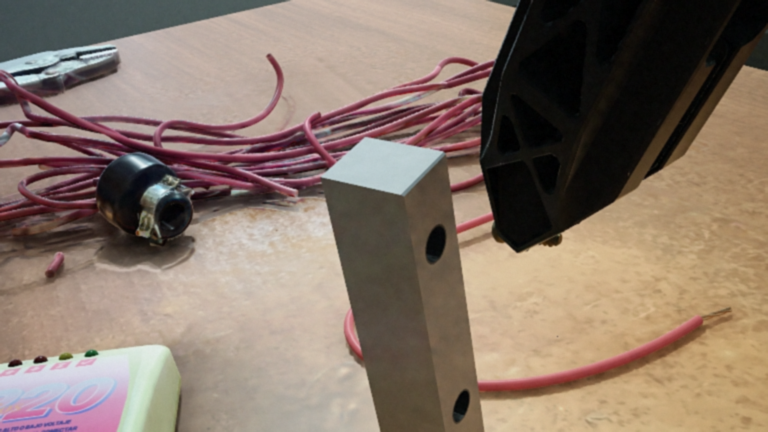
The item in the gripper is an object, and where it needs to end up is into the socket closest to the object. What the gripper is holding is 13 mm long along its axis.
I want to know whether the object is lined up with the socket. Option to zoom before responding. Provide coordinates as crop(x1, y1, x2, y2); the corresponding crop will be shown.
crop(380, 100, 610, 330)
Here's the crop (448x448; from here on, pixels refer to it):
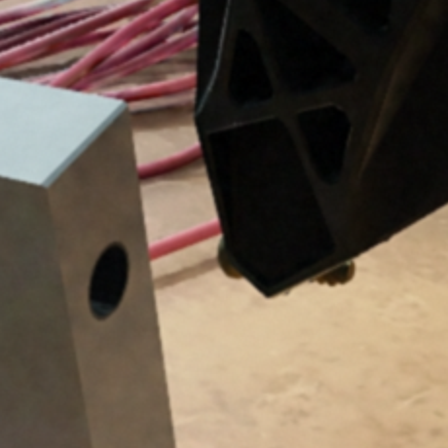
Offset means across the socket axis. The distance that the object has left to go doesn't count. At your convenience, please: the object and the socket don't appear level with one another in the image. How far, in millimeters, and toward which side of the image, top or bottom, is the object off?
Toward the top, 5.9 mm
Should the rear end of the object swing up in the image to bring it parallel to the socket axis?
No
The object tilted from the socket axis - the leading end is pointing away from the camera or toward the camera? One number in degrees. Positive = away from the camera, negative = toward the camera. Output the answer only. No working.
2
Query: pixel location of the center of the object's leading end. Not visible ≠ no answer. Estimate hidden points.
(223, 247)
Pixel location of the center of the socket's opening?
(109, 281)
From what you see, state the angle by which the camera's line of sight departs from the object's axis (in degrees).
64 degrees
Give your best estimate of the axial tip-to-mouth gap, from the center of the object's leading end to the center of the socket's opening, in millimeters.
11.7 mm
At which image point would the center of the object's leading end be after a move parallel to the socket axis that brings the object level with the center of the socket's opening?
(120, 223)
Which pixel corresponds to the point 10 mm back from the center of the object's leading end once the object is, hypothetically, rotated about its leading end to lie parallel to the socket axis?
(318, 269)
